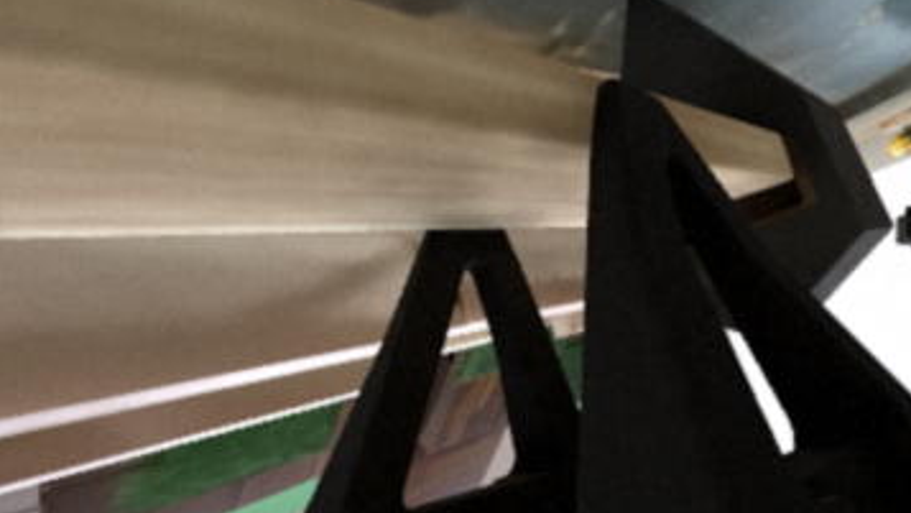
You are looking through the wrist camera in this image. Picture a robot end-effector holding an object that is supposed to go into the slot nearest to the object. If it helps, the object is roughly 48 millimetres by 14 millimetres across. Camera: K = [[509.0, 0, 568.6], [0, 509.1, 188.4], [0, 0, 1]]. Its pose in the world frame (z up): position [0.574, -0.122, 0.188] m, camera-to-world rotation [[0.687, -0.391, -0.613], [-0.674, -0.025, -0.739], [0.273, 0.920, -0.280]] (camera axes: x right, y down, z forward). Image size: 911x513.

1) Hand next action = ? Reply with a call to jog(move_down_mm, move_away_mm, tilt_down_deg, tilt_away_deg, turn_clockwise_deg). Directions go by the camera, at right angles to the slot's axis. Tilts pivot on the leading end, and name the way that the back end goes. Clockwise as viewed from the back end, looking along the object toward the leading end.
jog(7.4, 0.8, 1, -1, -4)

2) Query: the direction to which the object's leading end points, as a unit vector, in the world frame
[0.00, -1.00, 0.02]

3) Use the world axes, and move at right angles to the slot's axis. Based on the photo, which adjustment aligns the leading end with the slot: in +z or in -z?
+z

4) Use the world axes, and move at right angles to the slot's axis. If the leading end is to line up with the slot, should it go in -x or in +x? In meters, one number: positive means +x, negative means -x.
-0.0037

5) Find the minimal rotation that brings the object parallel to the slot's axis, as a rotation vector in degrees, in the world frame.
[1, 0, 0]

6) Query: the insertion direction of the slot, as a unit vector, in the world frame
[0.00, -1.00, 0.00]

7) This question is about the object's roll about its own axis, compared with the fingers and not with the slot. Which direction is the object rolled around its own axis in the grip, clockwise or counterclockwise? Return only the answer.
Clockwise
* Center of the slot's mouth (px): (713, 207)
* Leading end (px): (712, 183)
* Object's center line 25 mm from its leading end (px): (669, 178)
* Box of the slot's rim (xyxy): [641, 145, 804, 259]
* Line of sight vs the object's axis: 27 degrees
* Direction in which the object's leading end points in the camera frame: [0.68, 0.04, 0.73]
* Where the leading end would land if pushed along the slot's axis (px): (716, 183)
